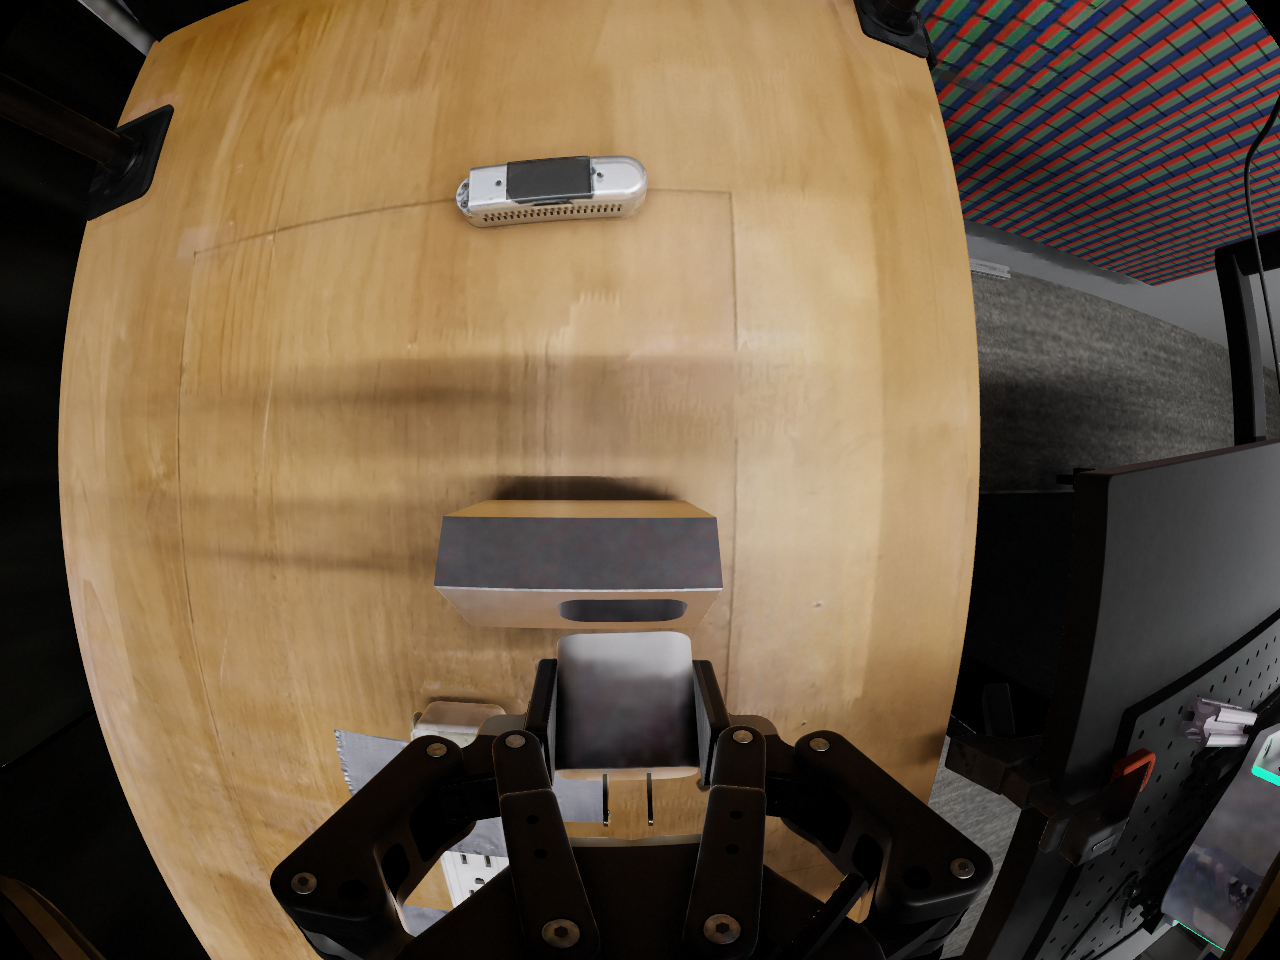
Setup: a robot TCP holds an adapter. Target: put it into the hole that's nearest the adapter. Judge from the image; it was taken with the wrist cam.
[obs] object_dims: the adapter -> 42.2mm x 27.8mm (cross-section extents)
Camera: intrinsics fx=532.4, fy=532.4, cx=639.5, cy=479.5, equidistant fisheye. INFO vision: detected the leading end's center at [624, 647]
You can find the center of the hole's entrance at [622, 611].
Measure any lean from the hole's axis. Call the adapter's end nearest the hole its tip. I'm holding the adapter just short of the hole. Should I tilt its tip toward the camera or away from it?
Toward the camera.
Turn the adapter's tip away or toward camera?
toward
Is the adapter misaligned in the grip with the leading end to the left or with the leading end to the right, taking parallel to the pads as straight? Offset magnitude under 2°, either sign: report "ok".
ok
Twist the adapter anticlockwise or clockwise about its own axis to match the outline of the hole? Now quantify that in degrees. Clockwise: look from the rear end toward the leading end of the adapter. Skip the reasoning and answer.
3° clockwise
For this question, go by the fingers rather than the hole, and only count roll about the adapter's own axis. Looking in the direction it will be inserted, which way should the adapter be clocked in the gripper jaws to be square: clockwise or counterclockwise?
Clockwise
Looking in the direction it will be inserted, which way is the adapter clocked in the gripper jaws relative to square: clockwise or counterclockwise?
Counterclockwise
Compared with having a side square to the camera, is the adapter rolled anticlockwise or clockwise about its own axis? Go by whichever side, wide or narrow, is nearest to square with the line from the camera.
anticlockwise
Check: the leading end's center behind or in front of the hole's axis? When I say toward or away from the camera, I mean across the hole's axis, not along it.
in front
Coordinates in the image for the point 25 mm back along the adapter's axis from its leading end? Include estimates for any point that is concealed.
[625, 722]
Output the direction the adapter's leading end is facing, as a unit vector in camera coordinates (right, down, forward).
[-0.03, -0.77, 0.63]
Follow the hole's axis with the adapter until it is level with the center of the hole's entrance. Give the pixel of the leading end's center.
[623, 606]
